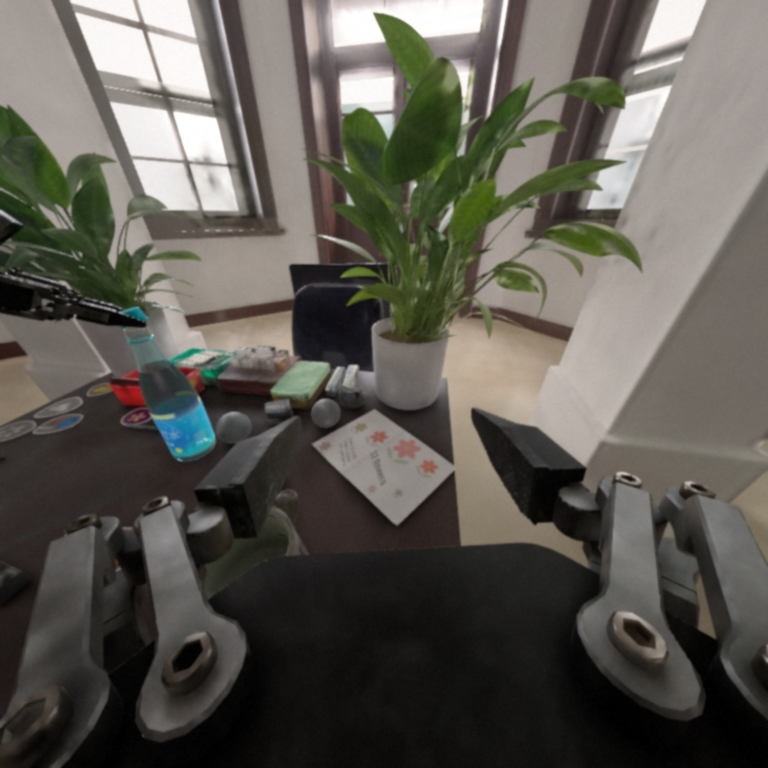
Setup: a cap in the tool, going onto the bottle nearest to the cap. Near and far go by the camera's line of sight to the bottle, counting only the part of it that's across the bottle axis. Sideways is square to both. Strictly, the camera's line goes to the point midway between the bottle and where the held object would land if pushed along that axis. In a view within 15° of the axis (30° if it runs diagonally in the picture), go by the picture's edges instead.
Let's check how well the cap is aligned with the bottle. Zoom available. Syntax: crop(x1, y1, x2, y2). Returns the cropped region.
crop(80, 280, 180, 380)
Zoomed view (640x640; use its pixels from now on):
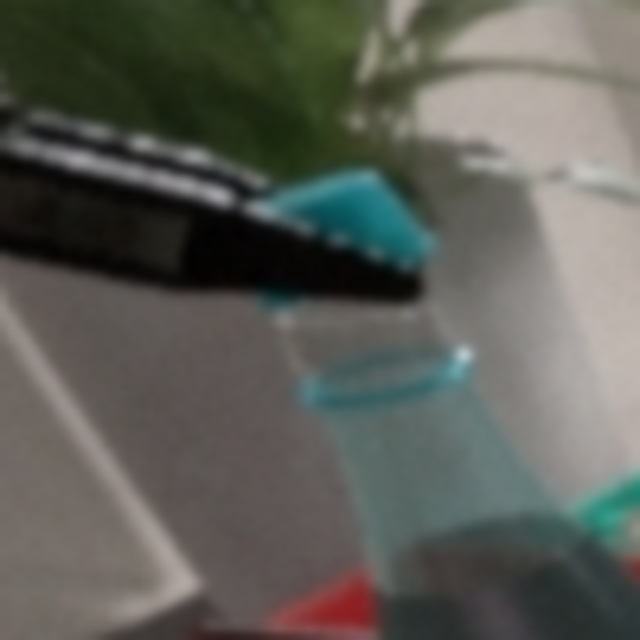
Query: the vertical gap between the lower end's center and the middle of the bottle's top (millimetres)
6.1
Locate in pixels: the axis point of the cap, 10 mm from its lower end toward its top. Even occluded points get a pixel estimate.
[316, 232]
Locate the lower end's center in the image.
[353, 277]
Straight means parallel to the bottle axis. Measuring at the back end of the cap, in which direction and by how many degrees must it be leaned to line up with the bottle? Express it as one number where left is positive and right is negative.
-11.1°
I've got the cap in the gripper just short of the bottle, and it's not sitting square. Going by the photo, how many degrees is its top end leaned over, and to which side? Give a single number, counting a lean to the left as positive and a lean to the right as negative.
11.1°
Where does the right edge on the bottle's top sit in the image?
[422, 293]
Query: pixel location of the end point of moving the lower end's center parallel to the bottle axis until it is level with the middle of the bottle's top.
[367, 304]
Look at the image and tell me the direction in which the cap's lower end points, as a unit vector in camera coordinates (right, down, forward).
[0.21, 0.79, 0.57]
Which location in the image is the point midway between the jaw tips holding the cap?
[424, 278]
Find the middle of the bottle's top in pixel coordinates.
[350, 307]
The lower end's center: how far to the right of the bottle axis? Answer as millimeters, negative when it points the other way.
+2.8
